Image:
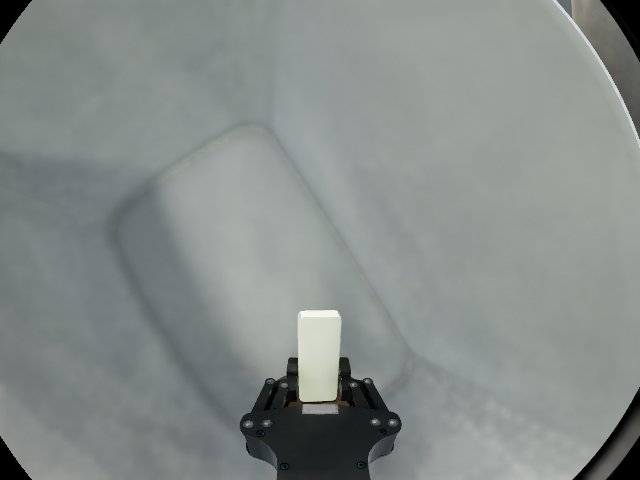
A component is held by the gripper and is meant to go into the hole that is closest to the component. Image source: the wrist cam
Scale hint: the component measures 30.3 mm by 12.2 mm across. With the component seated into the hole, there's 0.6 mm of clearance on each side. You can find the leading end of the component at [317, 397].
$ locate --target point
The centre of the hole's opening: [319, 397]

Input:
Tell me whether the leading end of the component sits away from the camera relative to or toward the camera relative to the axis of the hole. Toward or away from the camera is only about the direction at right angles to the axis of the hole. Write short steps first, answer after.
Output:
Leading end at [317, 397], hole at [319, 397]
Gap along the axis ≈ 3.7 mm
Pushed straight in, it lands at [317, 400]
Its miss has a component of 2.4 px toward the camera
Scale that way ≈ 0.88 px/mm
Offset = 2.4 / 0.88 = 2.7 mm
So: Toward
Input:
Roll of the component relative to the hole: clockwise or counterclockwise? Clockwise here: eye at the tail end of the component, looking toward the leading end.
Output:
Clockwise
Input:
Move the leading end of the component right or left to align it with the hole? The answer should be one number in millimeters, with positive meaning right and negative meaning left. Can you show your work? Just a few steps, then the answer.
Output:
Leading end at [317, 397], hole at [319, 397]
Gap along the axis ≈ 3.7 mm
Pushed straight in, it lands at [317, 400]
Its miss has a component of 2.1 px left
Scale that way ≈ 1.2 px/mm
Offset = 2.1 / 1.2 = 1.8 mm
So: 1.8
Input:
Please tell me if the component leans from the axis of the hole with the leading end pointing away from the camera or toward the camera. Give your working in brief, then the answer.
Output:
If it were straight, the component would be seen about 39° from end-on
It's seen about 47° from end-on
Its tail end leans 47 - 39 = 8° away from the camera, so its leading end points toward the camera
So: Toward
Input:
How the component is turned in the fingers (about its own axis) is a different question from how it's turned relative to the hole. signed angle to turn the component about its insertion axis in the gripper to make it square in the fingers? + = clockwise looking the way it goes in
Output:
+3°
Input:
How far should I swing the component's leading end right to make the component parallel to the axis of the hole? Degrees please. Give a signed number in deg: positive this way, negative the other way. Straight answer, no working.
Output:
1
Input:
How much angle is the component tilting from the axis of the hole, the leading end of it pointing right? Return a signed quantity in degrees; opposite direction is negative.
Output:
-1
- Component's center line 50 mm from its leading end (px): [318, 348]
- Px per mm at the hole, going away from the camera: 0.9
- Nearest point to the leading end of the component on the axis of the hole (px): [319, 395]
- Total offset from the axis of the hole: 3.3 mm
